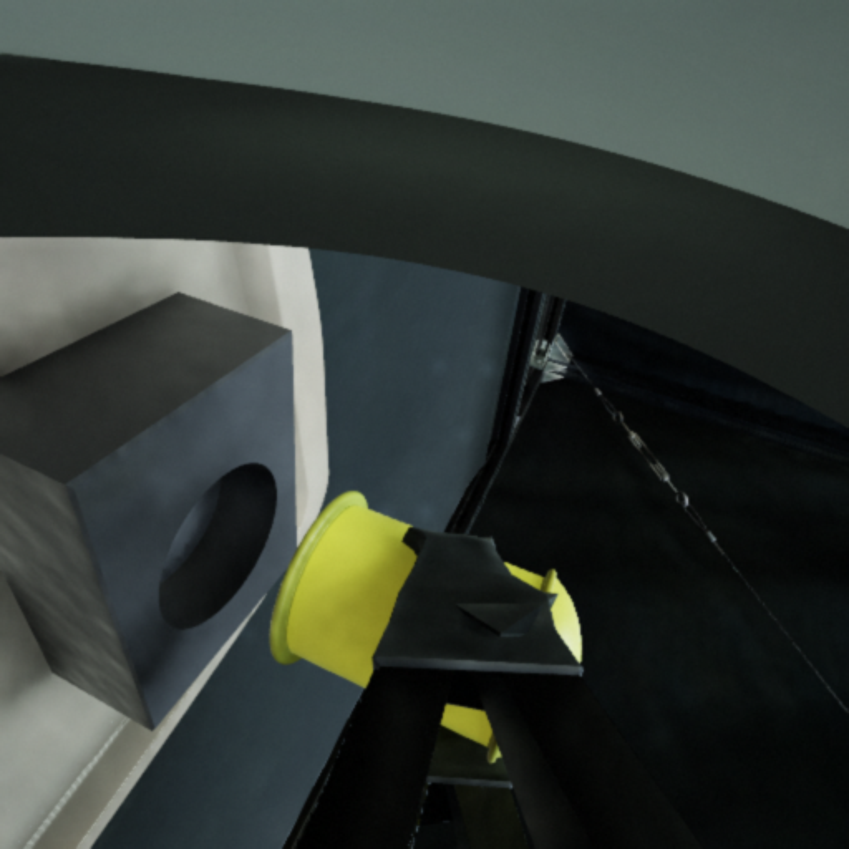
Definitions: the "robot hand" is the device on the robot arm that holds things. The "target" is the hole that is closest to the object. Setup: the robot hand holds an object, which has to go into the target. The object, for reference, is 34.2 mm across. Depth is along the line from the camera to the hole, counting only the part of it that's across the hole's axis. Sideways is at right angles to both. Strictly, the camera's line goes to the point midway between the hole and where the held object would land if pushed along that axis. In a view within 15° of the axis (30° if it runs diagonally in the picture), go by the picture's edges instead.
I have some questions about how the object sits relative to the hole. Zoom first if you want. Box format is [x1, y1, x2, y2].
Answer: [80, 360, 440, 720]
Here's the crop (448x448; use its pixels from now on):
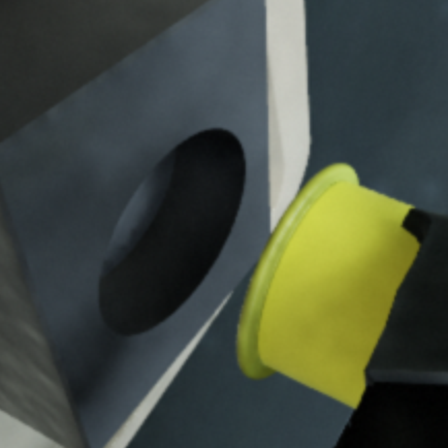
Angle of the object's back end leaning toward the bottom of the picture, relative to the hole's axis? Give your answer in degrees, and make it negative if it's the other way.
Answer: -1
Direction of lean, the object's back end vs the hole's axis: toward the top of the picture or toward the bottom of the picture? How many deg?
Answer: 1 degree up
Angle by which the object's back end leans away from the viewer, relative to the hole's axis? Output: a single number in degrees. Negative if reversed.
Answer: -1
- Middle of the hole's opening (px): (181, 230)
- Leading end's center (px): (300, 266)
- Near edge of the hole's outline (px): (126, 206)
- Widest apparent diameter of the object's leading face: 233 px
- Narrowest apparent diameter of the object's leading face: 74 px
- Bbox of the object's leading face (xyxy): [233, 161, 352, 376]
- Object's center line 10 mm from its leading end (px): (357, 290)
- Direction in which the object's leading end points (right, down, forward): [-0.91, -0.31, 0.26]
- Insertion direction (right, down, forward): [-0.91, -0.33, 0.25]
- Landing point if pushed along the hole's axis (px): (188, 214)
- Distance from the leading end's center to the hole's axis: 2.6 mm
